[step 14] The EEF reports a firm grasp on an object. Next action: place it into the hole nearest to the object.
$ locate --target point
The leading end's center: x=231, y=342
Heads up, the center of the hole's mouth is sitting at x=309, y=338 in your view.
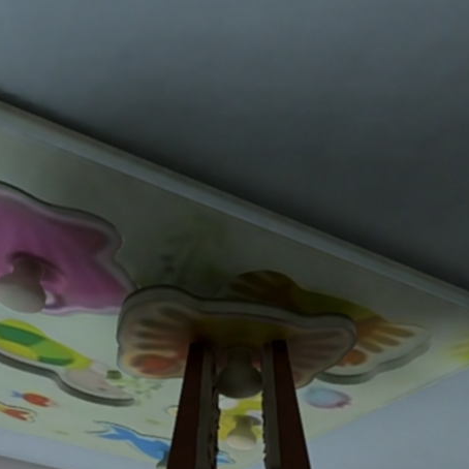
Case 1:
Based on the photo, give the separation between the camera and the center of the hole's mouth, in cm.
14.6 cm
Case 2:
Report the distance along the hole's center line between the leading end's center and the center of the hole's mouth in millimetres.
6.6 mm
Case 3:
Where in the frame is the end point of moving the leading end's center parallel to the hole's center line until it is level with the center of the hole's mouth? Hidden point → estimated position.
x=234, y=320
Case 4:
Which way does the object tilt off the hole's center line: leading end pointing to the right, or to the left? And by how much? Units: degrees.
left, 9°
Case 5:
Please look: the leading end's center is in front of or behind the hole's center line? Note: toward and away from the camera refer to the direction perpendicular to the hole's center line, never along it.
in front
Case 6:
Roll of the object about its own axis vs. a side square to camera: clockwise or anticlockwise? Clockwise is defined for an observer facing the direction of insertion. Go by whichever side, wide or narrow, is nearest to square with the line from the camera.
clockwise
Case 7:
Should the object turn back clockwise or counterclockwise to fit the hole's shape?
clockwise
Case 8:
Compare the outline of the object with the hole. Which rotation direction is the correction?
Clockwise
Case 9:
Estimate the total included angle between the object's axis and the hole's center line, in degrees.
9°
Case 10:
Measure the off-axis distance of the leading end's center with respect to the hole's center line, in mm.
21.2 mm
